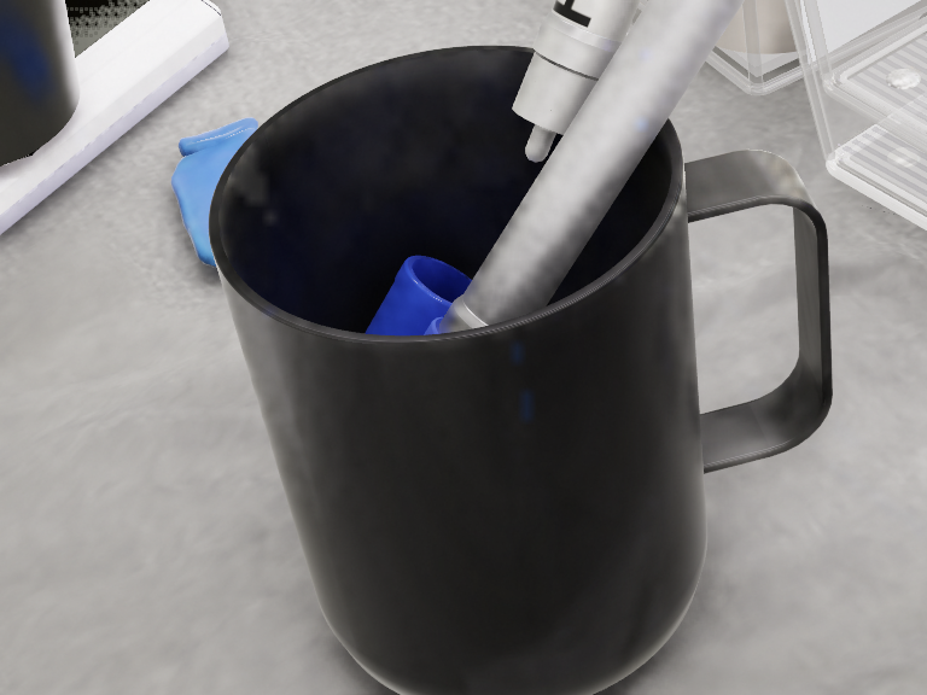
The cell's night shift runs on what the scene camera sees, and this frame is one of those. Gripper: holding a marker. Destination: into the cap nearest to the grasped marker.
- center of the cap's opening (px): (447, 283)
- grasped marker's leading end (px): (532, 161)
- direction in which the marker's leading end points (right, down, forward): [-0.37, 0.89, 0.28]
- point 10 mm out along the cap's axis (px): (473, 240)
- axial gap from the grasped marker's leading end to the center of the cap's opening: 31.5 mm
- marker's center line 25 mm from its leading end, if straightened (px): (604, 43)
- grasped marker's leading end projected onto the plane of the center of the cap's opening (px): (447, 301)
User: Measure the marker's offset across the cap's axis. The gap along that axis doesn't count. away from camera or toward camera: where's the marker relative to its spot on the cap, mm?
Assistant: toward camera, 7.5 mm
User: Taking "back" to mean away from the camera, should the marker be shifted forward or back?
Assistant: back
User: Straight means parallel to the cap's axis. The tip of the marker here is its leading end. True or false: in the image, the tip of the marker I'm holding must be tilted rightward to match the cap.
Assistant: False
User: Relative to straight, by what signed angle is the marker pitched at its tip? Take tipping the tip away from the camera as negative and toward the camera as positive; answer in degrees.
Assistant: +7°
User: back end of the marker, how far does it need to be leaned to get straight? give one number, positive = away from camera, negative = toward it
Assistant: -7°
